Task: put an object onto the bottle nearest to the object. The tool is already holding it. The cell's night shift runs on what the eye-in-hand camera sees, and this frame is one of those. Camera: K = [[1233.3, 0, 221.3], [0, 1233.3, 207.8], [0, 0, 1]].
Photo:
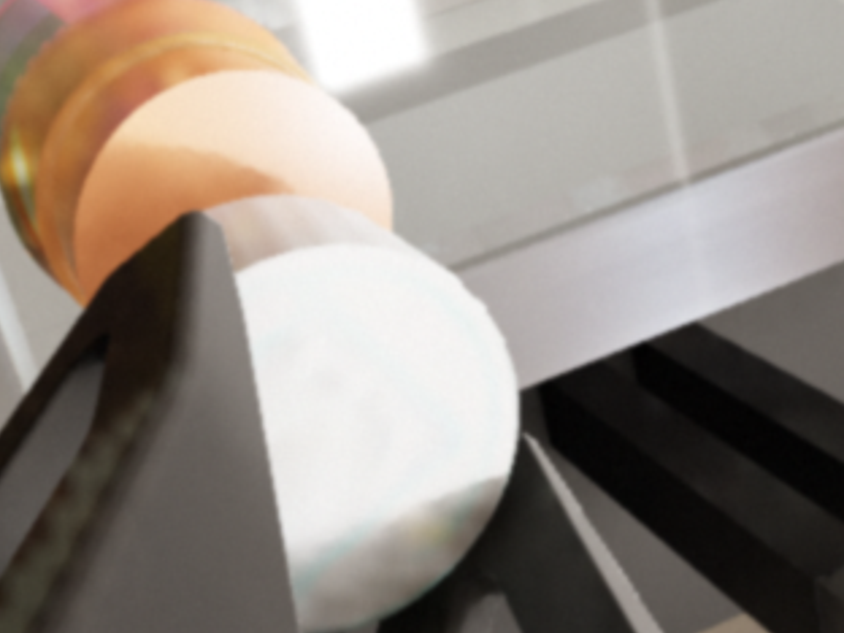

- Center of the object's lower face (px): (264, 375)
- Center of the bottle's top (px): (238, 234)
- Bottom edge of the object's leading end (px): (262, 546)
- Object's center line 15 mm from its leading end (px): (309, 432)
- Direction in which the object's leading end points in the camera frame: [-0.26, -0.25, 0.93]
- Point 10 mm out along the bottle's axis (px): (262, 258)
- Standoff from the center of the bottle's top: 13.4 mm
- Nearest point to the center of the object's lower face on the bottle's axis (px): (271, 267)
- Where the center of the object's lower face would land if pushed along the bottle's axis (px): (232, 334)
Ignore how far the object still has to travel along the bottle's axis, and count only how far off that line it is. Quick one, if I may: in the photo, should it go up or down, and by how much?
Up, 12.5 mm
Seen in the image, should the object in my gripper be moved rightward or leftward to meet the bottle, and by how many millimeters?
Rightward, 0.6 mm
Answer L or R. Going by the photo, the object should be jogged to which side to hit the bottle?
R
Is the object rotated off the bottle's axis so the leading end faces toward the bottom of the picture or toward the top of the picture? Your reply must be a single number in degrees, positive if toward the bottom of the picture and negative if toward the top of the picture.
0
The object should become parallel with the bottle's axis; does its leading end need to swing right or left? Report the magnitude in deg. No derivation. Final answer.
Right, 1°
